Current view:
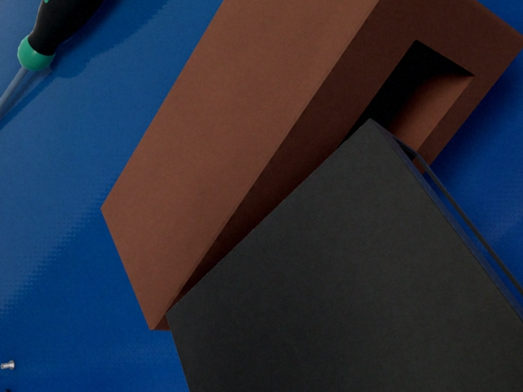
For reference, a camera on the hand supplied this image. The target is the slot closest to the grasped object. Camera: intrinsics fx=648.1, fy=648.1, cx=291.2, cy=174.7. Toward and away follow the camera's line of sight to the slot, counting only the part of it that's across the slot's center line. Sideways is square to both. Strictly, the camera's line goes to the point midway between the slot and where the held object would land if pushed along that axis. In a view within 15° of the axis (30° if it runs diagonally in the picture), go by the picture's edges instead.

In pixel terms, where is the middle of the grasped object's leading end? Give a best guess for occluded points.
(288, 234)

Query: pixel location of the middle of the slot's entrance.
(358, 176)

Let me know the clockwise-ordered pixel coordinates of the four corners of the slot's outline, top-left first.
(415, 39), (475, 75), (313, 283), (246, 273)

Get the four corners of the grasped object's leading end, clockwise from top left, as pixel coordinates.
(164, 313), (369, 116), (417, 151), (224, 328)

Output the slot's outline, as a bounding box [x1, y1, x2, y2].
[246, 39, 475, 283]

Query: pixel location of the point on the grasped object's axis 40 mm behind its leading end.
(362, 377)

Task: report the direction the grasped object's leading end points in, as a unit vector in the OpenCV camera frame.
[-0.38, -0.66, 0.65]

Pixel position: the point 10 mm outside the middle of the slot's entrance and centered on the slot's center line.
(378, 200)

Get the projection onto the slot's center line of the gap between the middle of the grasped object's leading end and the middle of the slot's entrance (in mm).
10.1 mm

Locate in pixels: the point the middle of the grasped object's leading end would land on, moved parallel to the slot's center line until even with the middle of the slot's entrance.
(270, 207)

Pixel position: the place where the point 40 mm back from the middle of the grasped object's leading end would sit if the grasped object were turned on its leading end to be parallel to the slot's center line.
(378, 365)

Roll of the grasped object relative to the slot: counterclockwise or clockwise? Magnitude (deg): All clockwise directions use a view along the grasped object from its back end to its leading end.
clockwise, 9°

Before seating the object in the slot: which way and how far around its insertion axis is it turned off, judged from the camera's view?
clockwise 9°

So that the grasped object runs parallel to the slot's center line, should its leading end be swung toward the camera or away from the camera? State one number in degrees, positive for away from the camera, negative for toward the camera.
+1

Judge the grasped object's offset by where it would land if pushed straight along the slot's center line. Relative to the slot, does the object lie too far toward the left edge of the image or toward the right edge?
It lies too far toward the left edge.

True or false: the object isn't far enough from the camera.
True

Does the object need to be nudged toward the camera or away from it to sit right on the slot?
Away from it

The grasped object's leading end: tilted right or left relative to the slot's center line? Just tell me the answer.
right

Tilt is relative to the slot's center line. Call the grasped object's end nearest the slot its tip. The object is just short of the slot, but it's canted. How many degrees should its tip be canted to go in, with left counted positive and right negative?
+6°
